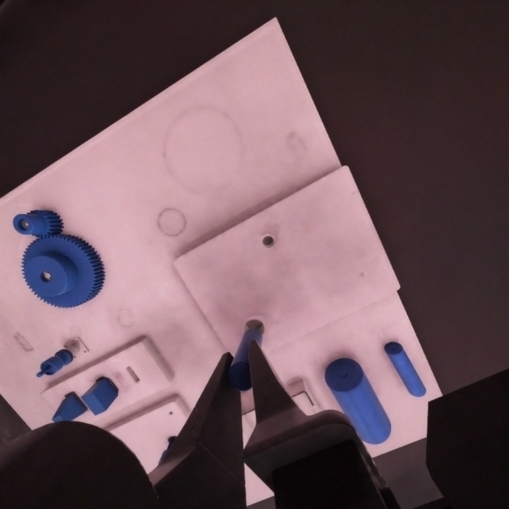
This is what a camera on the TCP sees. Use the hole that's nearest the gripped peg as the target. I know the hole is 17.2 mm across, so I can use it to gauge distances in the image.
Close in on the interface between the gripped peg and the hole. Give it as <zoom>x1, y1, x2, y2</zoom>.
<zoom>200, 290, 340, 430</zoom>
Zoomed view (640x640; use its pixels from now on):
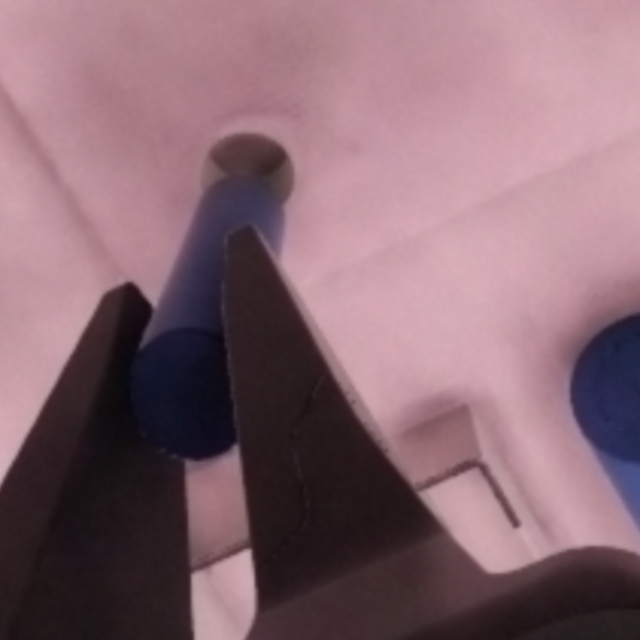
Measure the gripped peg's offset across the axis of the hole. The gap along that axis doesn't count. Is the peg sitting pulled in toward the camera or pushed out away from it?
Pushed out away from the camera, 3.7 mm.
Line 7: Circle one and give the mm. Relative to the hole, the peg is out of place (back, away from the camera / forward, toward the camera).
Back, away from the camera, 3.7 mm
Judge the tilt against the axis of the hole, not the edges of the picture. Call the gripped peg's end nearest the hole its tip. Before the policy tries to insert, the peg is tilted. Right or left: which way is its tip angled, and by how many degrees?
Right, 5 degrees
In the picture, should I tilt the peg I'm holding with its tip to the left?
Yes
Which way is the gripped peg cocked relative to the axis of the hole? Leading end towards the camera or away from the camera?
away
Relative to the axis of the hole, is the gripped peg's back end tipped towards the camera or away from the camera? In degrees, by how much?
10 deg towards
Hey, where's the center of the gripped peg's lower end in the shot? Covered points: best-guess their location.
[240, 220]
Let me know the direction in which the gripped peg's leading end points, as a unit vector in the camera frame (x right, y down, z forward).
[0.11, 0.00, 0.99]
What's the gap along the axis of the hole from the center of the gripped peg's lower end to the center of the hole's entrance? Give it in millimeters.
7.7 mm
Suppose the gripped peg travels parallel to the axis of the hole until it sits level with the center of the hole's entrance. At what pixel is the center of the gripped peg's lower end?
[241, 195]
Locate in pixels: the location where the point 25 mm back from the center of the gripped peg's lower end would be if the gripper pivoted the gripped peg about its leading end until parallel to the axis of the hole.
[235, 321]
